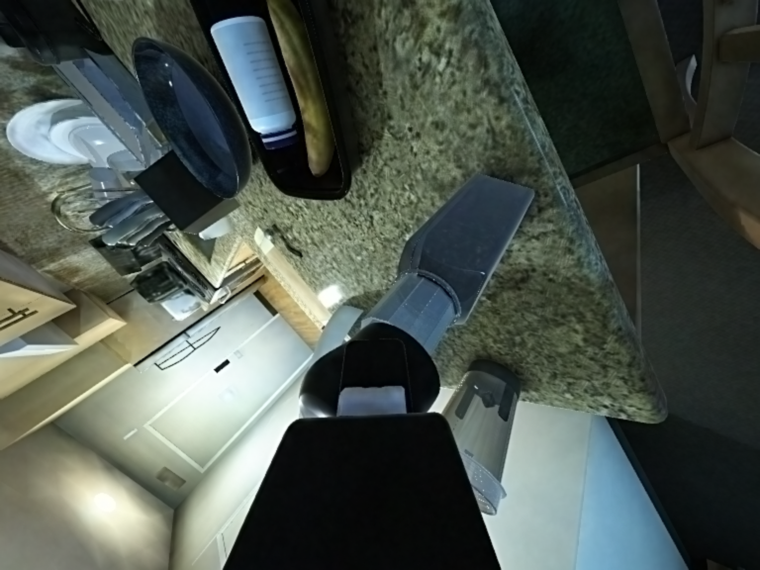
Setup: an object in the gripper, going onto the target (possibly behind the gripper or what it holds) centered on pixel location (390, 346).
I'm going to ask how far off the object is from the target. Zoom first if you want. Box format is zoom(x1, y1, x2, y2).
zoom(340, 270, 520, 450)
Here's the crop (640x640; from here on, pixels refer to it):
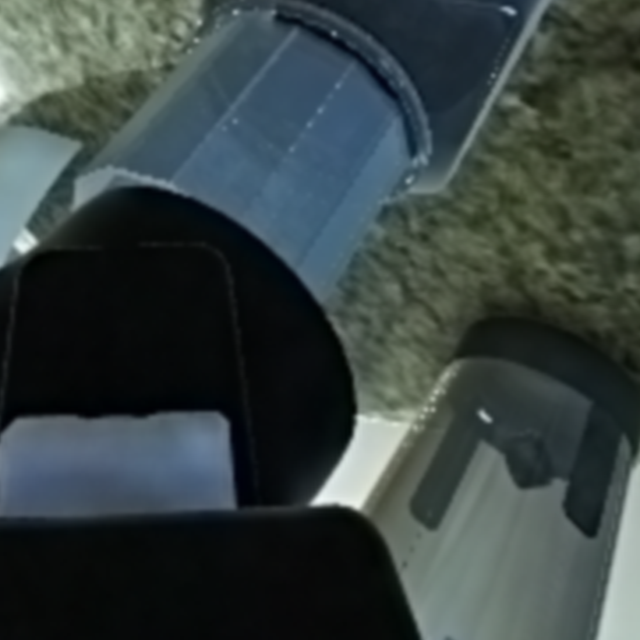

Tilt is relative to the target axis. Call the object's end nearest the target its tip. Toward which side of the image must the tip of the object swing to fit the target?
Left

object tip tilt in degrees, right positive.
6

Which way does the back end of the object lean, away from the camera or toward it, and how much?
Toward the camera, 13 degrees.

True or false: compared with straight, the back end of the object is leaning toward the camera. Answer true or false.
true

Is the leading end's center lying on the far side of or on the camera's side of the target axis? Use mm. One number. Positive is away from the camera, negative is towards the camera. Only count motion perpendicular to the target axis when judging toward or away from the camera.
-8

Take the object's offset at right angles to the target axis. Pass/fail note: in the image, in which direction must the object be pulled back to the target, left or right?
Left

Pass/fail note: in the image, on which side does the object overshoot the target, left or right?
Right
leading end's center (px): (194, 338)
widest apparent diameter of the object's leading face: 363 px
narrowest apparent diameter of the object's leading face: 208 px
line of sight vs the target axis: 64°
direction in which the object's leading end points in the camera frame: [0.60, -0.39, 0.70]
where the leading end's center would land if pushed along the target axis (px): (235, 279)
